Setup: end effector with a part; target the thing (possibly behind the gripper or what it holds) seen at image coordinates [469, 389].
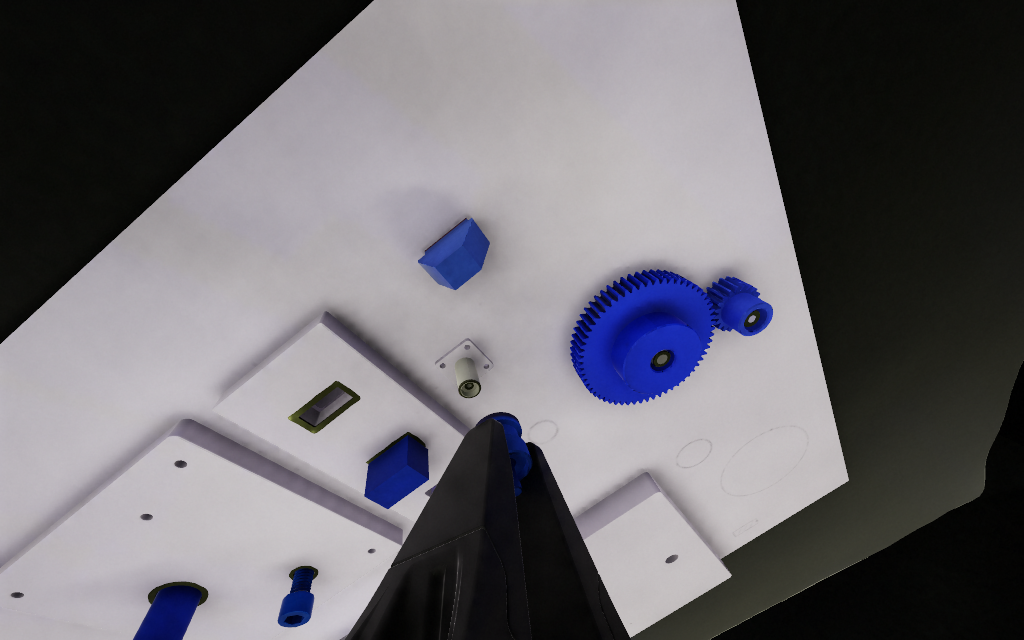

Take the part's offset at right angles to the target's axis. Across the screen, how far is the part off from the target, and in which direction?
5.4 mm to the right
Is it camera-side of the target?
Yes.
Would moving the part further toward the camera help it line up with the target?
No
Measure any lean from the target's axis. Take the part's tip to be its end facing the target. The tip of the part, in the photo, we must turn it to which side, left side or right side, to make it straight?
right
